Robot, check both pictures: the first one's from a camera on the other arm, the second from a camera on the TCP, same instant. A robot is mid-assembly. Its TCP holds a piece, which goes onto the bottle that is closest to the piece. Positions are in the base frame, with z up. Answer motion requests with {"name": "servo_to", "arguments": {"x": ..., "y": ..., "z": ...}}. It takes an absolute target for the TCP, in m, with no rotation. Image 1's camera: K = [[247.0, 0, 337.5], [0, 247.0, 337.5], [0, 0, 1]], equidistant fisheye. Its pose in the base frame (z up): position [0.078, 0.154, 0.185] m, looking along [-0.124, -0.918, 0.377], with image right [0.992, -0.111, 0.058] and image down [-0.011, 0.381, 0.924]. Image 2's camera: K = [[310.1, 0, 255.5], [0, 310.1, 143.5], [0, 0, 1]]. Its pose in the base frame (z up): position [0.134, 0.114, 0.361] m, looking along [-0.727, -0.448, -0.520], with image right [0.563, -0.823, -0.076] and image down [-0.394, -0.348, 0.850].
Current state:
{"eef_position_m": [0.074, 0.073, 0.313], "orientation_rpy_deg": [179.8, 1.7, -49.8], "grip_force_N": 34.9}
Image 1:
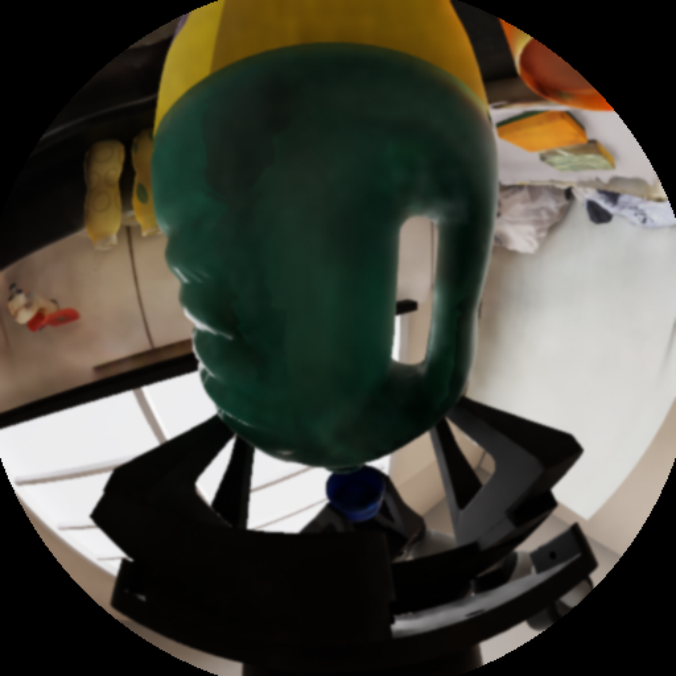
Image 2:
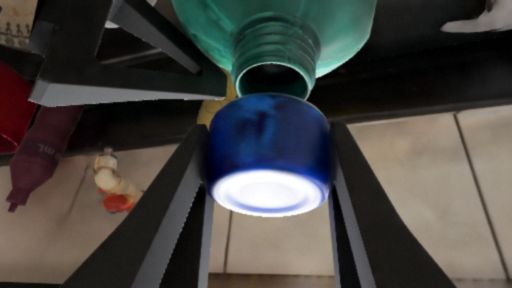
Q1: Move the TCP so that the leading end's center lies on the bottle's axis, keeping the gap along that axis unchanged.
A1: {"name": "servo_to", "arguments": {"x": 0.068, "y": 0.069, "z": 0.313}}
